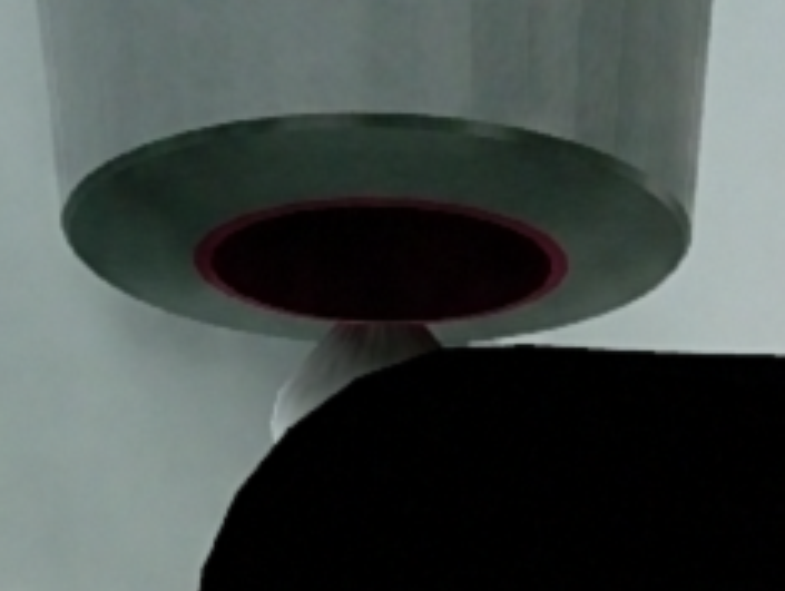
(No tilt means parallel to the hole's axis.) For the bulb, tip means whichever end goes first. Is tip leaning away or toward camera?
toward
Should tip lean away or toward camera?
away
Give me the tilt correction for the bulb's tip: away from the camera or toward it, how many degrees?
Away from the camera, 14°
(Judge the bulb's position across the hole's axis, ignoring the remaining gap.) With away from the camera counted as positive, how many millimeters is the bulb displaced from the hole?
4 mm
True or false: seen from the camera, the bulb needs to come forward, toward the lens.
True
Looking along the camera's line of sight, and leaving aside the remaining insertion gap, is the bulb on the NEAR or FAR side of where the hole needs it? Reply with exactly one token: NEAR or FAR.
FAR
